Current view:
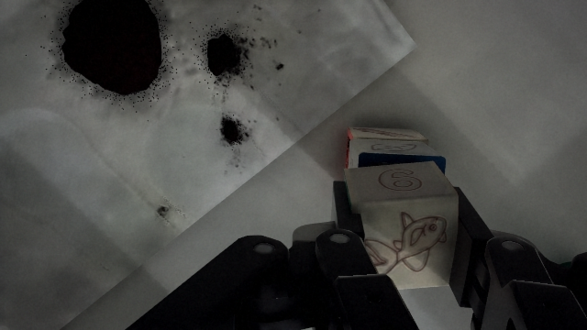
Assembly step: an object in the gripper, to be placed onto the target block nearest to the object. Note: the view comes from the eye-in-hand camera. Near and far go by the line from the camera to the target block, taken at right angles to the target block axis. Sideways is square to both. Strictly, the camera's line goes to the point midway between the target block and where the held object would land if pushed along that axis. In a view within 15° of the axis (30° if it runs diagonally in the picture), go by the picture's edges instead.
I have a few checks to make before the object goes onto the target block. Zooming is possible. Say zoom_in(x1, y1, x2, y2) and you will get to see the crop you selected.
zoom_in(290, 120, 500, 330)
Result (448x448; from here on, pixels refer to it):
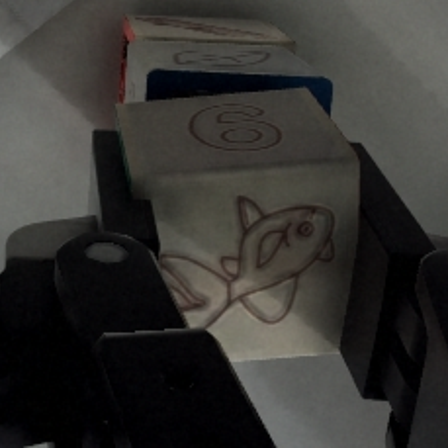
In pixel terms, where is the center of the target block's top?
(233, 162)
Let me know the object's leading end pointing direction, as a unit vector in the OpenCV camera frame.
[0.01, -0.33, 0.94]
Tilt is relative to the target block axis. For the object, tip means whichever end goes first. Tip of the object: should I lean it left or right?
Left.
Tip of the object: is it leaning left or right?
Right.
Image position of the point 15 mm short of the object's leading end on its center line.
(229, 221)
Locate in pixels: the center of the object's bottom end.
(212, 180)
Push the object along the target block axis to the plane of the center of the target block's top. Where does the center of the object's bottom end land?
(210, 177)
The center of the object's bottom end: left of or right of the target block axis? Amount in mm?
4 mm left
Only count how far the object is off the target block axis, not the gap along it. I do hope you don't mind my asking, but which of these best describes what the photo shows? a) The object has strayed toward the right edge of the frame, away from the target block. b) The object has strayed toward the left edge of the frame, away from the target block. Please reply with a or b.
b
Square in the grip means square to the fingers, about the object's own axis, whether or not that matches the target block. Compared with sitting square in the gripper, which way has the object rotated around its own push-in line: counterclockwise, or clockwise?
It has rotated counterclockwise, by 8 degrees.
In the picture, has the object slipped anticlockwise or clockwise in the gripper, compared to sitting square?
anticlockwise
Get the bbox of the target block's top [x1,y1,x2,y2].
[134, 68, 336, 252]
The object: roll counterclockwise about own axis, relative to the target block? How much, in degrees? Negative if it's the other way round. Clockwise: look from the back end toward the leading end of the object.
8
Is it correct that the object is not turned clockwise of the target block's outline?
Yes
